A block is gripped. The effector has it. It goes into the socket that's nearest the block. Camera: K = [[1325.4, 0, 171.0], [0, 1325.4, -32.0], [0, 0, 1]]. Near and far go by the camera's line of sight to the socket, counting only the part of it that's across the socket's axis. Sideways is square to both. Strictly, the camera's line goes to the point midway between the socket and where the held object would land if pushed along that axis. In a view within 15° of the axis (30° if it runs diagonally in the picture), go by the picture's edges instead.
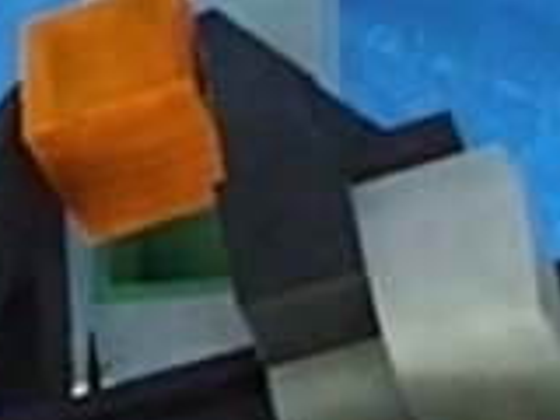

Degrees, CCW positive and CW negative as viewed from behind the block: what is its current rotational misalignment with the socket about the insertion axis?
12.2°
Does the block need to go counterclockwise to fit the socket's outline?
No
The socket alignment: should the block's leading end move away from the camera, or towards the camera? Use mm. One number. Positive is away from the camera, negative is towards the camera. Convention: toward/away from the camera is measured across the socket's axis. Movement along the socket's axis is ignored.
7.7
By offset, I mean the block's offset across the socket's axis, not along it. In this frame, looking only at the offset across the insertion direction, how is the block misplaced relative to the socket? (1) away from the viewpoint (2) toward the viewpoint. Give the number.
2
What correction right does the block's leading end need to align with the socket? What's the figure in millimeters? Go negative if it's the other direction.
-0.1
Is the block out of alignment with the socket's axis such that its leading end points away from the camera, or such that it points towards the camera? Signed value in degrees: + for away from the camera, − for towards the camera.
-10.4
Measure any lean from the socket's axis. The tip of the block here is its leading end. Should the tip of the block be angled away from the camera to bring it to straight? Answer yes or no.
yes
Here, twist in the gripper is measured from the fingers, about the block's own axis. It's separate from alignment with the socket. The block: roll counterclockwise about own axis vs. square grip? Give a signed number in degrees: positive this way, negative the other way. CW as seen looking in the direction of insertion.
1.1
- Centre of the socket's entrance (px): [187, 212]
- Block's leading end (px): [160, 160]
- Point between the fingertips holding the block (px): [131, 98]
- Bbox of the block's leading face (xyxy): [81, 81, 250, 247]
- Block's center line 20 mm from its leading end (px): [114, 71]
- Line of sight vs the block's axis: 46.7°
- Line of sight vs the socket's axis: 33.9°
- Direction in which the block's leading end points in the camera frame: [0.33, 0.74, 0.59]
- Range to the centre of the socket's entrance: 23.3 cm
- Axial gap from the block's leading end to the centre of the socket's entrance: 27.1 mm
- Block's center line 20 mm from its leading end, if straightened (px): [122, 87]
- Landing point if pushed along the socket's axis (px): [205, 245]
